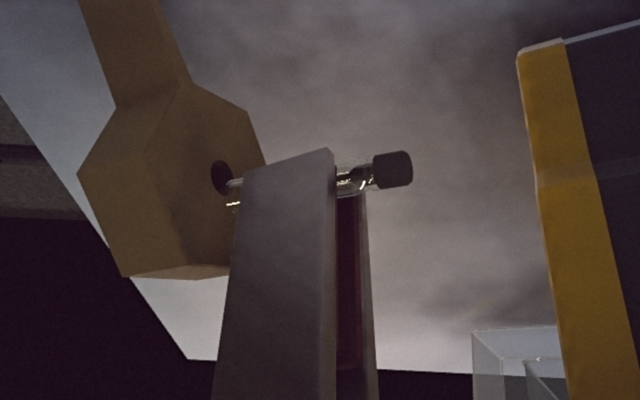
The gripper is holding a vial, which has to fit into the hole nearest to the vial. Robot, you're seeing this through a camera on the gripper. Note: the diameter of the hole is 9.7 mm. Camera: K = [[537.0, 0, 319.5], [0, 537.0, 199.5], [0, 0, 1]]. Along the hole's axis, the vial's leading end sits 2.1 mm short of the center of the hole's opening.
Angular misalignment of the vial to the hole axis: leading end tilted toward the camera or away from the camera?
away
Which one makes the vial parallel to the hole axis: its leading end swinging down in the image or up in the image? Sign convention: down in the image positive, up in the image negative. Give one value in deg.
3
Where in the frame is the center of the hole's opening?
(222,177)
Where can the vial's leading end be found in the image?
(233,197)
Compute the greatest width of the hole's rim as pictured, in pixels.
37
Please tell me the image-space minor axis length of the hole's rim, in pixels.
22
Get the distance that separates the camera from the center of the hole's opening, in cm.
14.2 cm
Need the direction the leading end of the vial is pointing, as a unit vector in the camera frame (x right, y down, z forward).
[-0.88, 0.13, 0.46]
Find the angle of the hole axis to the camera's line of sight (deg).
55
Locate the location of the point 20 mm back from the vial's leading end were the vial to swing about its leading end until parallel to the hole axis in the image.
(299,181)
